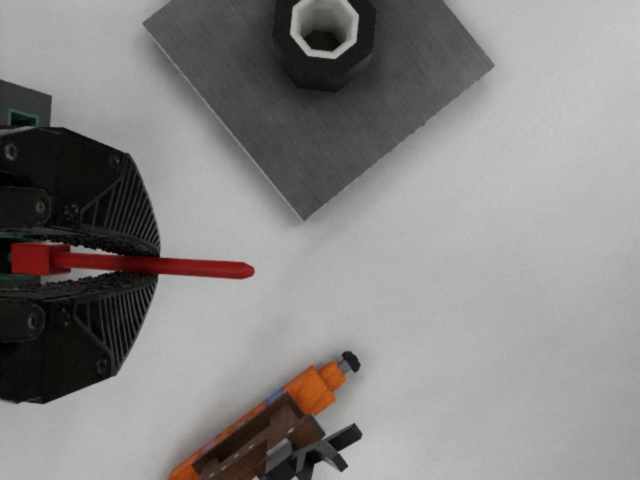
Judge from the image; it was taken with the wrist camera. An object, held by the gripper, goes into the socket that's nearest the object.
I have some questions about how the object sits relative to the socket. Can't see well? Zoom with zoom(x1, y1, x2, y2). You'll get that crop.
zoom(0, 170, 120, 290)
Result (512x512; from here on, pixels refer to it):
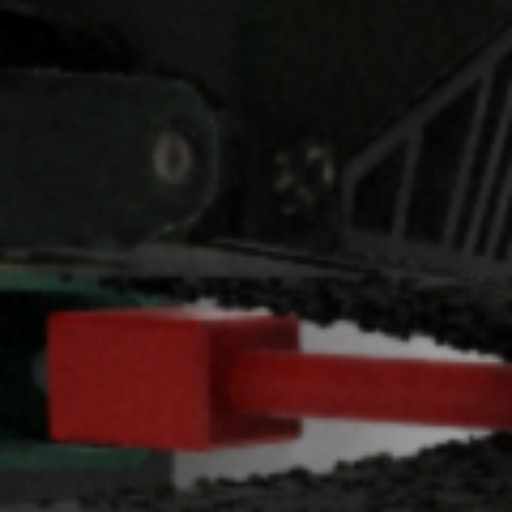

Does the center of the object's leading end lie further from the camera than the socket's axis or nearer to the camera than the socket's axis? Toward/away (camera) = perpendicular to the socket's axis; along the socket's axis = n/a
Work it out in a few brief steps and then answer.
Leading end at (48, 369), socket at (64, 371)
Gap along the axis ≈ 4.6 mm
Pushed straight in, it lands at (18, 367)
Its miss has a component of 45.9 px nearer to the camera
Scale that way ≈ 9.84 px/mm
Offset = 45.9 / 9.84 = 4.7 mm
Final answer: nearer

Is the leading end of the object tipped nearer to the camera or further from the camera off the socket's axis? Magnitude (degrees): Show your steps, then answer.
If it were straight, the object would be seen about 33° from end-on
It's seen about 38° from end-on
Its tail end leans 38 - 33 = 5° further from the camera, so its leading end points nearer to the camera
Final answer: 5 degrees nearer
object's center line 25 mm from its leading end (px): (239, 381)
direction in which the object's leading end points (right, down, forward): [-0.93, -0.03, 0.38]
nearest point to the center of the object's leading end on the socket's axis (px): (93, 373)
